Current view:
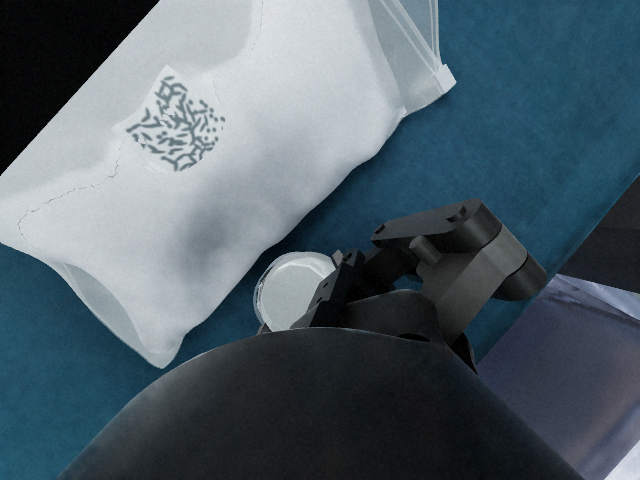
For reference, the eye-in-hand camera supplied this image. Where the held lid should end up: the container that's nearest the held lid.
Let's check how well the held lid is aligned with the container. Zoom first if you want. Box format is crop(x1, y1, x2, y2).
crop(170, 150, 380, 360)
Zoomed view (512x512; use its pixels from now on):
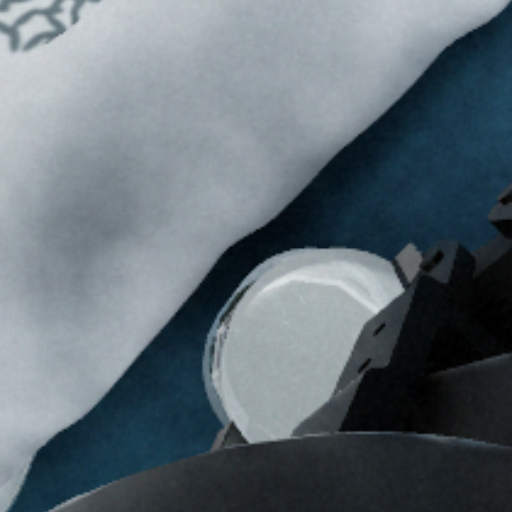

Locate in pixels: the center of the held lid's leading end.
[334, 352]

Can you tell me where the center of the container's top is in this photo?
[305, 366]

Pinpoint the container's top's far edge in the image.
[296, 454]

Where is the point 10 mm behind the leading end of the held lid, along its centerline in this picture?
[337, 369]

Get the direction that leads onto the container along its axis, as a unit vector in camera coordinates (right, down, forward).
[-0.04, -0.10, 0.99]

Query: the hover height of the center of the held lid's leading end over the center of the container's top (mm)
3.4 mm

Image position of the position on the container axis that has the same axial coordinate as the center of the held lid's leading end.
[304, 370]

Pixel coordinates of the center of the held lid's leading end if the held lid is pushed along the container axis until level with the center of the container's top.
[334, 349]

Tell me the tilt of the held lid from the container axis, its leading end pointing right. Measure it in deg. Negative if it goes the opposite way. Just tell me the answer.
-5

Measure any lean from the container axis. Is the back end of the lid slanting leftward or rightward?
It slants rightward.

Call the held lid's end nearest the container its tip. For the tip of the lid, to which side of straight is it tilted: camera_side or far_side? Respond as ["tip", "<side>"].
["tip", "camera_side"]

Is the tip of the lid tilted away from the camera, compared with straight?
No

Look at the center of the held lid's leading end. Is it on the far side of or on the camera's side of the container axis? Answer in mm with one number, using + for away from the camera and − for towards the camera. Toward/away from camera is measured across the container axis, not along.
-5.2

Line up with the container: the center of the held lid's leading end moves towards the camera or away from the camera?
away

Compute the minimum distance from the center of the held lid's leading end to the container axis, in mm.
8.8 mm
